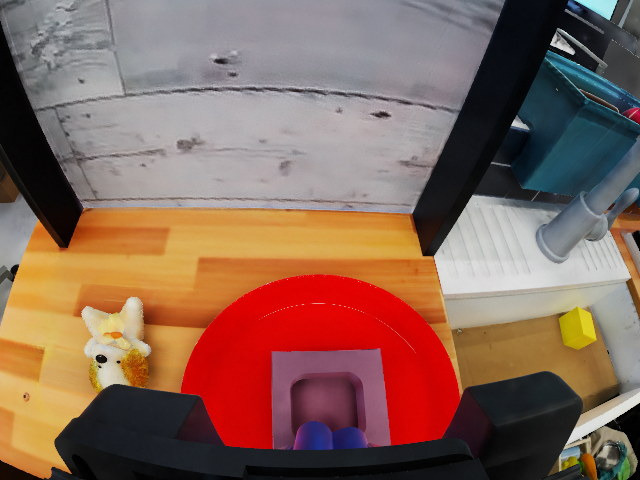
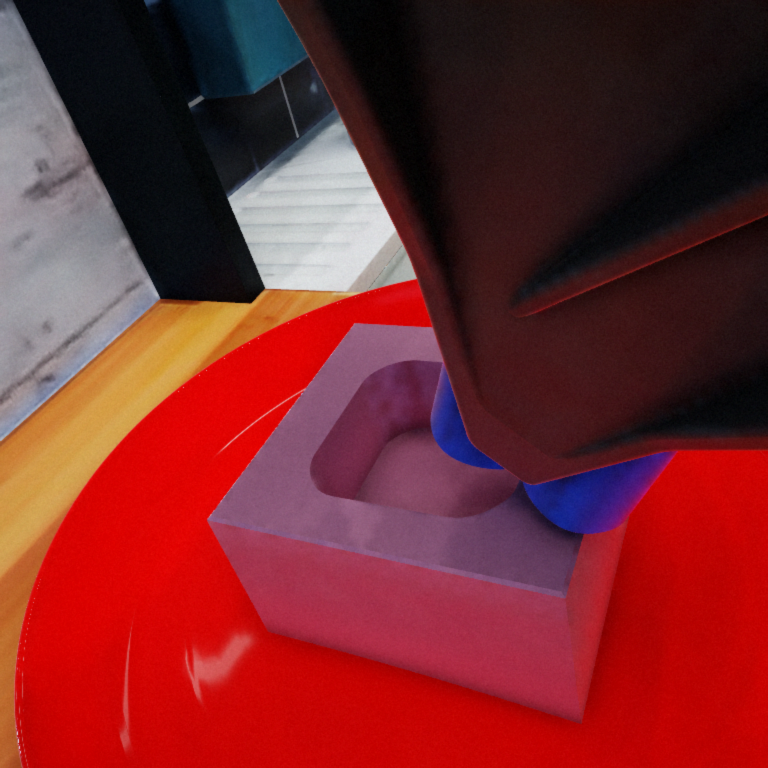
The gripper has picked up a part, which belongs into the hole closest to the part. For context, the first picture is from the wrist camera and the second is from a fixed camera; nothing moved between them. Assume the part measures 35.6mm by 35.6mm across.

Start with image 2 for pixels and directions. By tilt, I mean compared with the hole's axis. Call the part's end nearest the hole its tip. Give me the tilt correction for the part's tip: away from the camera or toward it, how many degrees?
Toward the camera, 17°
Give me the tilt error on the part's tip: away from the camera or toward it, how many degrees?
Away from the camera, 17°
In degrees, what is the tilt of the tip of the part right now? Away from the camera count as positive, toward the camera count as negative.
+17°
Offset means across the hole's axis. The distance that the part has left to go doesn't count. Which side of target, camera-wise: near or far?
Near.
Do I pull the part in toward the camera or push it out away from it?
Push it out away from the camera, 13 mm.
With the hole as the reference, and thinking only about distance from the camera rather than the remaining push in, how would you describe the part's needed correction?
Further from the camera
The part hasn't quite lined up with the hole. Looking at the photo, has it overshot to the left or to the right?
It has overshot to the right.
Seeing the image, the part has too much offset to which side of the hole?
The right
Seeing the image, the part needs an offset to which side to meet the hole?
The left
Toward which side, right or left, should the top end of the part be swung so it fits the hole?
left
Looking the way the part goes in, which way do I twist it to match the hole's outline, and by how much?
Counterclockwise, 13°
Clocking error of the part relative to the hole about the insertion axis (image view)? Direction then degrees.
CW 13 deg
